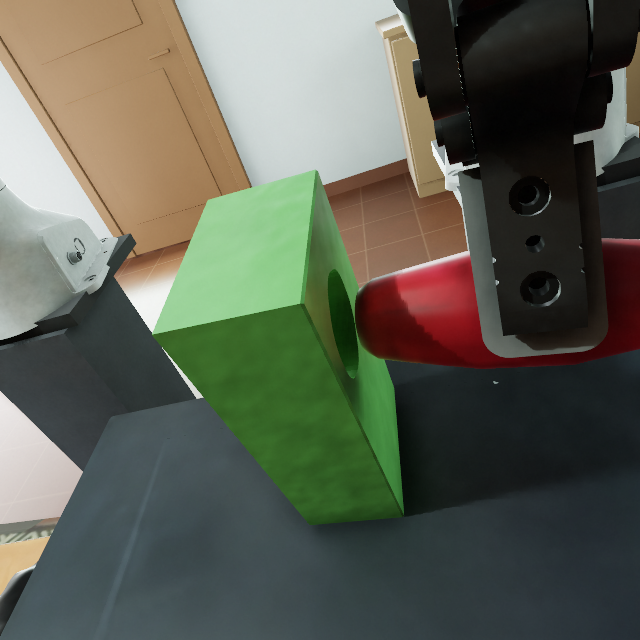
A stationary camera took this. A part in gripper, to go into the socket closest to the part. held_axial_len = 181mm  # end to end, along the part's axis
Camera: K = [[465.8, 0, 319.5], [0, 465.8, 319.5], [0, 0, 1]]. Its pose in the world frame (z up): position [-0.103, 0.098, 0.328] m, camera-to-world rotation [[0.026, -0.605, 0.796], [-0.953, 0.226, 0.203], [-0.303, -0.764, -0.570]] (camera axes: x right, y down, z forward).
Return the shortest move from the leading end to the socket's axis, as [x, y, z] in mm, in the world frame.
[-4.9, 0.3, 3.7]
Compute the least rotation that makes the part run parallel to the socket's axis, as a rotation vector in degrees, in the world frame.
[0, 0, 9]
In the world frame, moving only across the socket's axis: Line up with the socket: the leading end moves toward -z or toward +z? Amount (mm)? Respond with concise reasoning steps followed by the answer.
Move toward the bottom of the picture ≈ 0.0 mm, along [-0.60, 0.04, -0.80]
Move further from the camera ≈ -6.1 mm, along [0.80, -0.05, -0.60]
z: 0.0 × -0.8 + -6.1 × -0.6 = 3.7 mm
=> 3.7 mm +z
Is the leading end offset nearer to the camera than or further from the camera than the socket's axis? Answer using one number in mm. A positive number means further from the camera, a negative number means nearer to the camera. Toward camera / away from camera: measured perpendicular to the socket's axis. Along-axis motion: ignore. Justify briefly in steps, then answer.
Leading end at [359, 320], socket at [344, 323]
Gap along the axis ≈ 2.9 mm
Pushed straight in, it lands at [349, 322]
Its miss has a component of 4.7 px further from the camera
Scale that way ≈ 0.76 px/mm
Offset = 4.7 / 0.76 = 6.2 mm
=> 6.2
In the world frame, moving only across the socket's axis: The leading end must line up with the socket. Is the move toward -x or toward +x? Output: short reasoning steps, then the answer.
Move toward the bottom of the picture ≈ 0.0 mm, along [-0.60, 0.04, -0.80]
Move further from the camera ≈ -6.1 mm, along [0.80, -0.05, -0.60]
x: 0.0 × -0.6 + -6.1 × 0.8 = -4.9 mm
=> -x
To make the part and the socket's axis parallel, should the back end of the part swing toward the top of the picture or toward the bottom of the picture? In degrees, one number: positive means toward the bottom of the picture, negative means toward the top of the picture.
-5
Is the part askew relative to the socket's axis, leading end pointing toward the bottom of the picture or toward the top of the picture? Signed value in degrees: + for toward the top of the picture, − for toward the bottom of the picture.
5
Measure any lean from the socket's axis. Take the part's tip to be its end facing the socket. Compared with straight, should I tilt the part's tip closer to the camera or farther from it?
Closer to the camera.
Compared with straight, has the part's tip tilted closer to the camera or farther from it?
Farther from the camera.
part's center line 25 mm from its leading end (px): [456, 310]
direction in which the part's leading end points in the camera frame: [-0.92, 0.09, 0.37]
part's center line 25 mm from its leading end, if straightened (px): [455, 301]
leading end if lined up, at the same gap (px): [355, 320]
